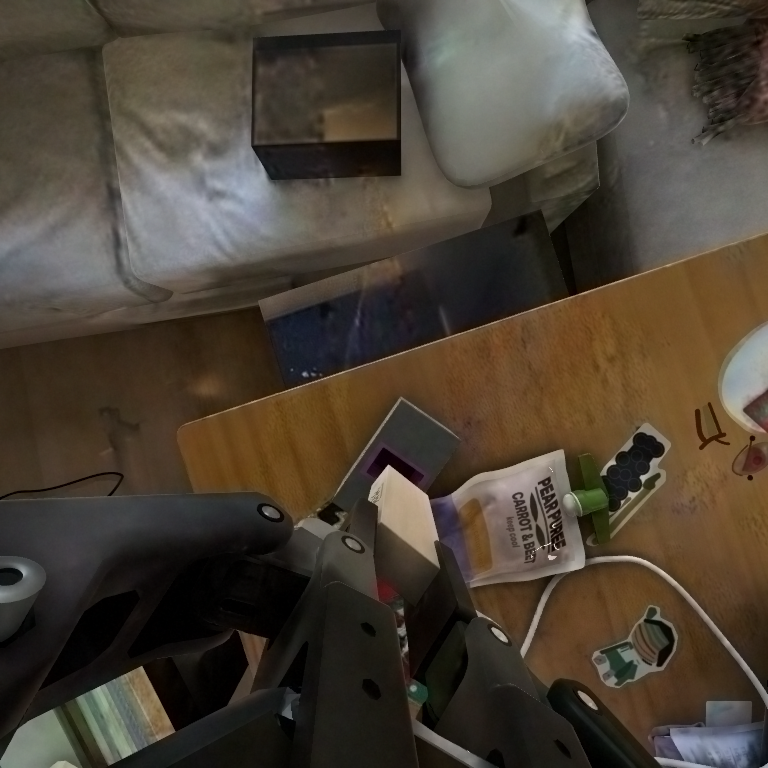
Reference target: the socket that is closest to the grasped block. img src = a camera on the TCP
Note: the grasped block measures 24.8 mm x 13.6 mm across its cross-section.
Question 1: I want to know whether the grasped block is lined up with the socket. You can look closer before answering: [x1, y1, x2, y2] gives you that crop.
[320, 410, 490, 580]
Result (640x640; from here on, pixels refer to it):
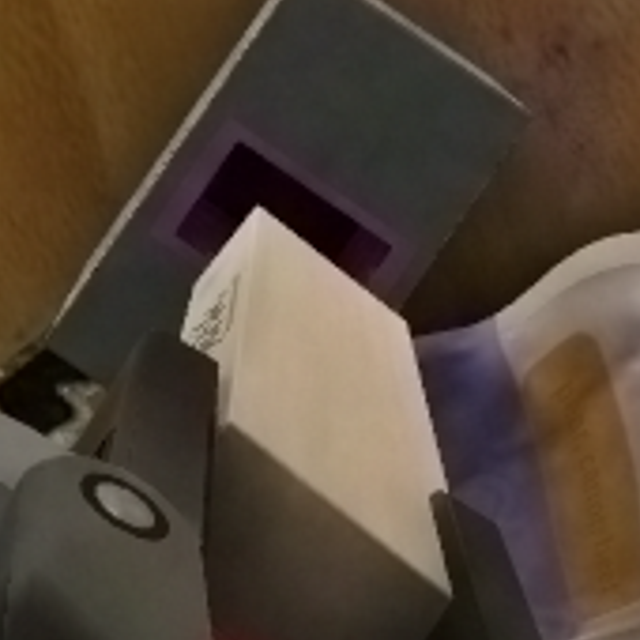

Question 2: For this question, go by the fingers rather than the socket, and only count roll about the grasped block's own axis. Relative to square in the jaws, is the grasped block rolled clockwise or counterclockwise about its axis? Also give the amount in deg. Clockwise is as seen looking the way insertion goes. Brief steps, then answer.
Across its leading end, its midline runs from [225, 244] to [375, 363]
Square in the fingers, that would run from [218, 254] to [382, 354]
So it's rolled about 7° clockwise
Answer: 7 degrees clockwise

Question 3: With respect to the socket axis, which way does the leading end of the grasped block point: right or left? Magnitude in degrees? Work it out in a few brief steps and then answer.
Leading end at [300, 304]
50 mm back along its center line: [300, 459]
If it were straight, that would be at [305, 456]
The difference has a component of 4.6 px left
At about 10.61 px/mm, that's 4.6 / 10.61 = 0.4 mm
Its back end leans asin(0.4 / 50) = 0° that way
Answer: 0 degrees

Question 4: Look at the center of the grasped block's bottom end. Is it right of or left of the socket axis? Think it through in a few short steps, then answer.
Leading end at [300, 304], socket at [282, 240]
Gap along the axis ≈ 35.0 mm
Pushed straight in, it lands at [298, 239]
Its miss has a component of 15.7 px right
Scale that way ≈ 6.46 px/mm
Offset = 15.7 / 6.46 = 2.4 mm
Answer: right

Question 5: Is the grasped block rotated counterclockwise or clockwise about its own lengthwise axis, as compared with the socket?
clockwise

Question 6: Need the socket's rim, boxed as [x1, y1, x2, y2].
[173, 139, 393, 341]

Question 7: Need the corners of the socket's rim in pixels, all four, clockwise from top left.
[238, 139], [393, 246], [327, 341], [173, 234]

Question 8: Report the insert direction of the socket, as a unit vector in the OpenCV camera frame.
[0.03, 0.00, 1.00]

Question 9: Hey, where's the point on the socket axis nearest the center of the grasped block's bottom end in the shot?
[281, 305]
